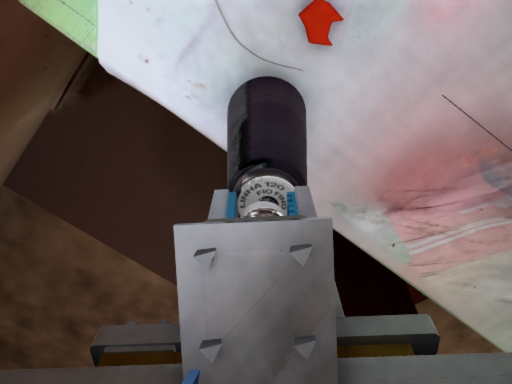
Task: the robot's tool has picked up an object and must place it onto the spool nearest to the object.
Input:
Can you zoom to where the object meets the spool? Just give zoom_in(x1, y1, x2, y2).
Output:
zoom_in(200, 120, 340, 260)
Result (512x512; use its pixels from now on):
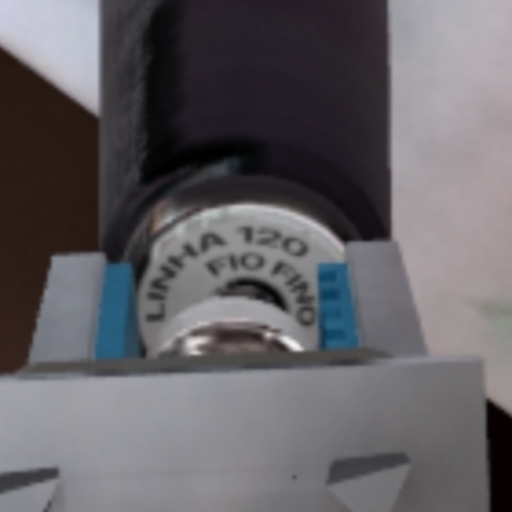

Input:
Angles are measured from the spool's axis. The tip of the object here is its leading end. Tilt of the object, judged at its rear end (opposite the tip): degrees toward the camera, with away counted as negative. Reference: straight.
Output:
13°

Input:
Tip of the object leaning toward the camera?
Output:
No
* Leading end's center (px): (233, 379)
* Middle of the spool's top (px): (245, 313)
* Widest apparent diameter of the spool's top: 259 px
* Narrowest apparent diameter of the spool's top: 213 px
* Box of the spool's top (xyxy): [116, 201, 374, 416]
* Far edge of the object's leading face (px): (234, 461)
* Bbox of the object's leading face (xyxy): [143, 294, 324, 461]
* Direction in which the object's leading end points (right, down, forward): [0.02, -0.32, 0.95]
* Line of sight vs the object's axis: 23 degrees
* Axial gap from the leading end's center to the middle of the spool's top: 13.0 mm
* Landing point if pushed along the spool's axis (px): (233, 316)
